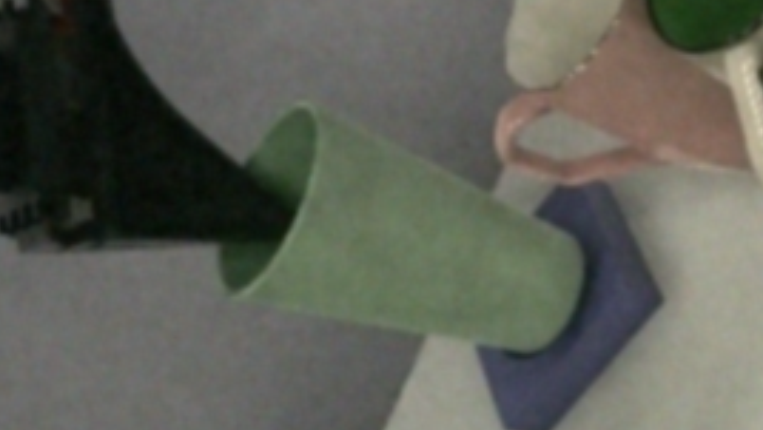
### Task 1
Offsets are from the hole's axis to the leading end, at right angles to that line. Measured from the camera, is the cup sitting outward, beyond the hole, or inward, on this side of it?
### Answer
Inward

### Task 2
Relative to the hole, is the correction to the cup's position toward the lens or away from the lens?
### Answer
Away from the lens

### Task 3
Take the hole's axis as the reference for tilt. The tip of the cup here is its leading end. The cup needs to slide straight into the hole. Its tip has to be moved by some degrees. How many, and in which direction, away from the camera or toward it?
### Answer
4 degrees, away from the camera.
